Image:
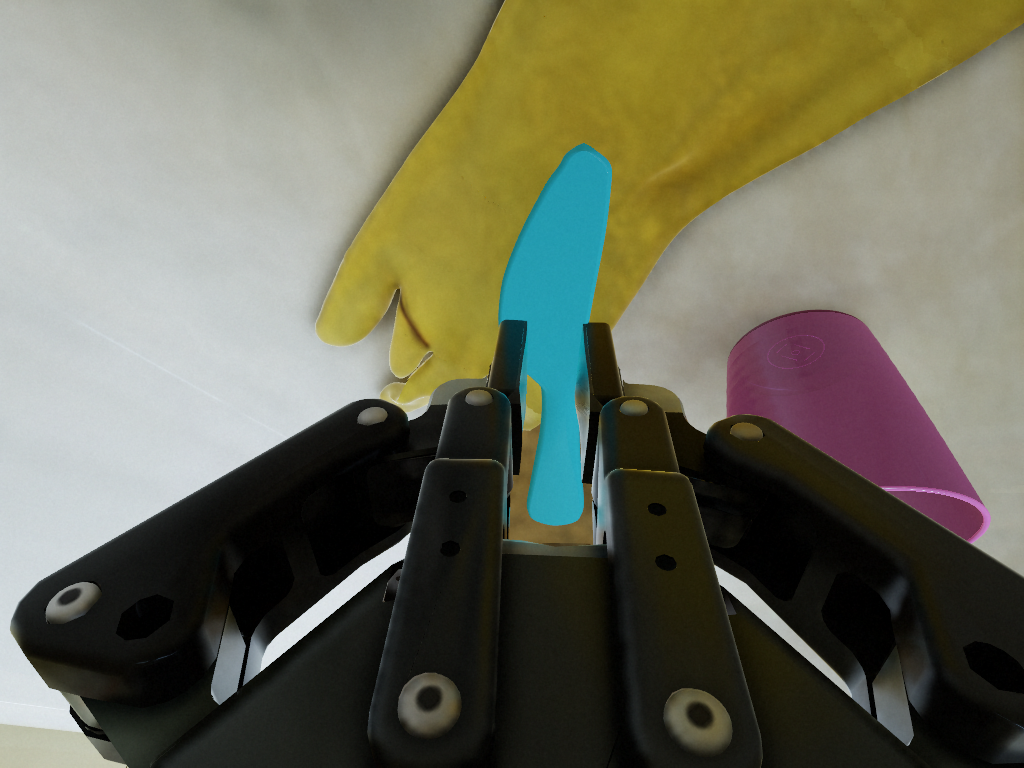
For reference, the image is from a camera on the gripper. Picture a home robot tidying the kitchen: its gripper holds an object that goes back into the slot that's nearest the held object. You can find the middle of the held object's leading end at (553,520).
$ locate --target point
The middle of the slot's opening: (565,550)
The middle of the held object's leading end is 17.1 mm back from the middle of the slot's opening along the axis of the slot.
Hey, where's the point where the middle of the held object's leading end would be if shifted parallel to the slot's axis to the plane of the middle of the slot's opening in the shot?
(558,535)
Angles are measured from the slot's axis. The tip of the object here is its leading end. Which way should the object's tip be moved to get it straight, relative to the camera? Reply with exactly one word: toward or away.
toward
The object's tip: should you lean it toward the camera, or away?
toward
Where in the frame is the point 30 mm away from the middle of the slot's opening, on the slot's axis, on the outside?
(557,524)
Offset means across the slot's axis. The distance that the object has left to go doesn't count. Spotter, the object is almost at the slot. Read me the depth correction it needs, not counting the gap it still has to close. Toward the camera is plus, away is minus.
+7.7 mm
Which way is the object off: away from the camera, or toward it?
away
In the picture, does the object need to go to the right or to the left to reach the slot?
It needs to go to the right.
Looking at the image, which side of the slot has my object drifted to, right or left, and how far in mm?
Left, 1.2 mm
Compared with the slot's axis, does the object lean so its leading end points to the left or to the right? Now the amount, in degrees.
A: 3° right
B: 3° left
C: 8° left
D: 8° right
C
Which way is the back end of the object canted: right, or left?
It's canted right.
